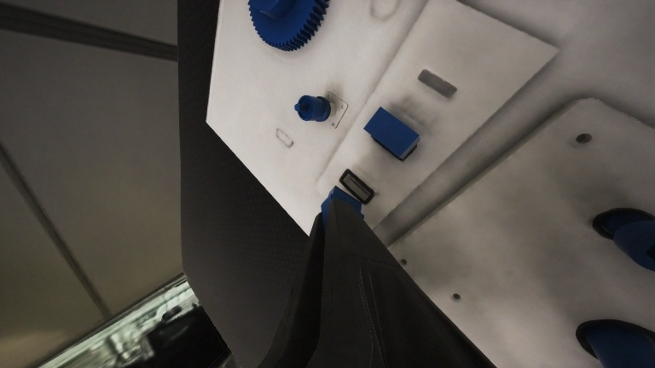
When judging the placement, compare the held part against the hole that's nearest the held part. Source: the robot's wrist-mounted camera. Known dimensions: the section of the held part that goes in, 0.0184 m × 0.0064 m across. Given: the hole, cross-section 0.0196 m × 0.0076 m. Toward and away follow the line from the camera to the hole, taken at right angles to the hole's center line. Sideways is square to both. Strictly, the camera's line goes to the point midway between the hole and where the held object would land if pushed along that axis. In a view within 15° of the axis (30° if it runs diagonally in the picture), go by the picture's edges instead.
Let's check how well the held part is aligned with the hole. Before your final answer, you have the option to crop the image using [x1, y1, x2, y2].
[300, 150, 400, 250]
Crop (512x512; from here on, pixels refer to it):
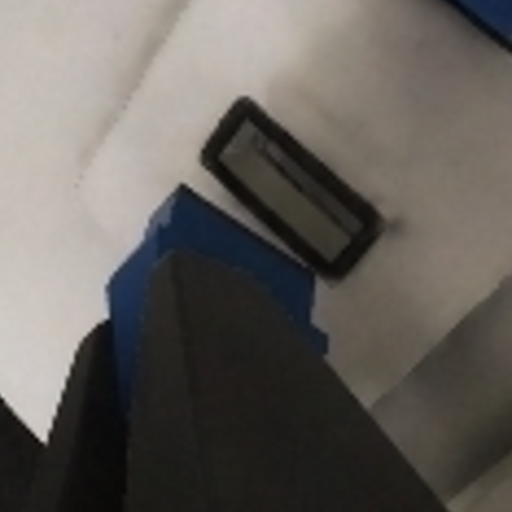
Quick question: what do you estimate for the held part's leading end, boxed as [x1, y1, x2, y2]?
[149, 182, 317, 305]
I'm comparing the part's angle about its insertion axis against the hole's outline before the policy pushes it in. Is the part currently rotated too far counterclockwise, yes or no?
No.
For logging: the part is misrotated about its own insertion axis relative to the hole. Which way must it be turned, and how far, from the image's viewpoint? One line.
counterclockwise 6 degrees
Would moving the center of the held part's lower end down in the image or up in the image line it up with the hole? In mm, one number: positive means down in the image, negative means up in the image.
-1.9
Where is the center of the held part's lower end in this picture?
[233, 245]
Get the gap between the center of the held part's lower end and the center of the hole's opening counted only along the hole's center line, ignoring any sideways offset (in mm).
15.6
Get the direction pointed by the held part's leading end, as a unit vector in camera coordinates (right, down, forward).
[0.22, -0.56, 0.80]
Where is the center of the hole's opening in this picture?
[286, 191]
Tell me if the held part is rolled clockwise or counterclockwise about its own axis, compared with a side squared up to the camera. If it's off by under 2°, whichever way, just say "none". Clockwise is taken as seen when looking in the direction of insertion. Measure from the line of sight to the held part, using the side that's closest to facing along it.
Clockwise
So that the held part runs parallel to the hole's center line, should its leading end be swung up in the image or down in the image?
Down
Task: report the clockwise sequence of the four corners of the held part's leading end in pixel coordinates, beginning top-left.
[181, 182], [317, 274], [281, 305], [149, 217]
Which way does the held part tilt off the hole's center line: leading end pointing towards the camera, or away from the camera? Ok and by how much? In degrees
5° away
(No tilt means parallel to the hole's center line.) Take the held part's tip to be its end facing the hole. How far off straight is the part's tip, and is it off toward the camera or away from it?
5°, away from the camera
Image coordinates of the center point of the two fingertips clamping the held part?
[172, 312]
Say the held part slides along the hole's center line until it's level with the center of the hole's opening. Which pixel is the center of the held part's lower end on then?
[294, 205]
